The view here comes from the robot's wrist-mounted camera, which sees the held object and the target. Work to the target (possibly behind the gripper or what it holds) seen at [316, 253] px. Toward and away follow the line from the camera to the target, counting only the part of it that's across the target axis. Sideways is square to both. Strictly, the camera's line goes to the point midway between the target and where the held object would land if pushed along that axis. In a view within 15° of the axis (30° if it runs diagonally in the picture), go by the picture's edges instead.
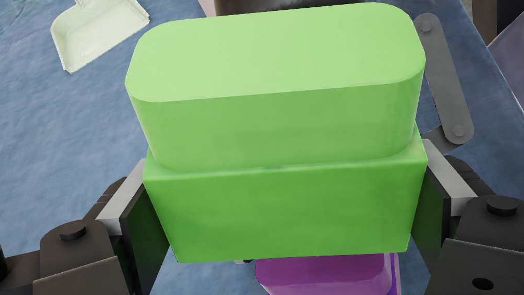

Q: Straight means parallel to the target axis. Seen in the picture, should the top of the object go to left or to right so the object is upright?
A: left
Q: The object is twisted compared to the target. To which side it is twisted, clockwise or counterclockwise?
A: Counterclockwise
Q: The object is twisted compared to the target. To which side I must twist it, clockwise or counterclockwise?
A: Clockwise
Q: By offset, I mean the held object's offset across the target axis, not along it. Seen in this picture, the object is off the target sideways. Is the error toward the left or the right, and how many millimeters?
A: Toward the right, 6 mm
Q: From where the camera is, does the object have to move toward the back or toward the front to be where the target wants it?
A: back
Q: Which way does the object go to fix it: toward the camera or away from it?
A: Away from the camera, 15 mm.
